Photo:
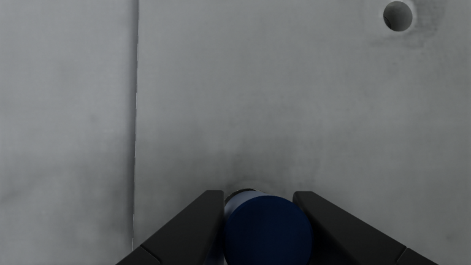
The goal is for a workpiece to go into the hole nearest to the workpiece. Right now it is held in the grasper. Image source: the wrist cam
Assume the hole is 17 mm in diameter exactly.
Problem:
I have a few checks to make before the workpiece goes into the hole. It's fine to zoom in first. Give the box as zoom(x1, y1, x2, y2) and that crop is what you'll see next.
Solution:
zoom(180, 85, 360, 265)
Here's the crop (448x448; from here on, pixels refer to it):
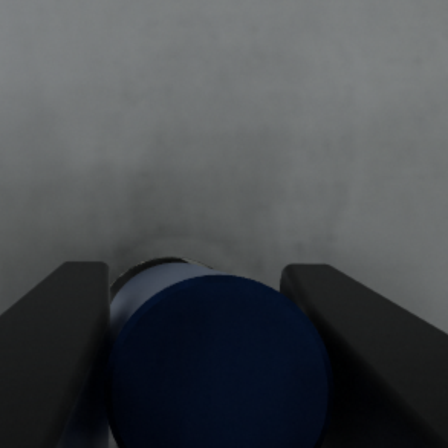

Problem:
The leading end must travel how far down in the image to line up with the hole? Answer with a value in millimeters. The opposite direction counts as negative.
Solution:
0.2

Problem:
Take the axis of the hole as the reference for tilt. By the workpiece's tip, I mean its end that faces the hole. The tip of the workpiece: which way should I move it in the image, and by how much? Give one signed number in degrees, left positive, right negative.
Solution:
7°

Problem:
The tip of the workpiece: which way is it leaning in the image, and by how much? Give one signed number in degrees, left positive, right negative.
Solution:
-7°

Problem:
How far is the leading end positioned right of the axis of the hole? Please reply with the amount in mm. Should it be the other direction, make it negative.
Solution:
0.3

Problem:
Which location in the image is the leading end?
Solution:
[176, 336]

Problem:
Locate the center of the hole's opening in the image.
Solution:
[171, 336]

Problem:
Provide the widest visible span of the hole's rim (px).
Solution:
159 px

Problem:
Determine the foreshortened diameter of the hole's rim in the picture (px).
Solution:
154 px

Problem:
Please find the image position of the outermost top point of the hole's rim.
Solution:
[170, 257]

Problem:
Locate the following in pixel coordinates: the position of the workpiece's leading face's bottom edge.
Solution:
[177, 412]

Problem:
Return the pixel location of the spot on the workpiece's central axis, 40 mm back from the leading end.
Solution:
[208, 377]

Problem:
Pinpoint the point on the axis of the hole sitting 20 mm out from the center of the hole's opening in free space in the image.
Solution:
[209, 361]

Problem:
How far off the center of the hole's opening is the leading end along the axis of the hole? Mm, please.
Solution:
Can't tell exactly when looking along the axis: probably 0 to 15 mm. A look from the side would settle it.

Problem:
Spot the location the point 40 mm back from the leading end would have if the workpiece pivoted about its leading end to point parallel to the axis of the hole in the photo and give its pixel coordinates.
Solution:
[273, 396]

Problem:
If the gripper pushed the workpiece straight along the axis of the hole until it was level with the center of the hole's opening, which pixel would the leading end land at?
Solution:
[173, 334]
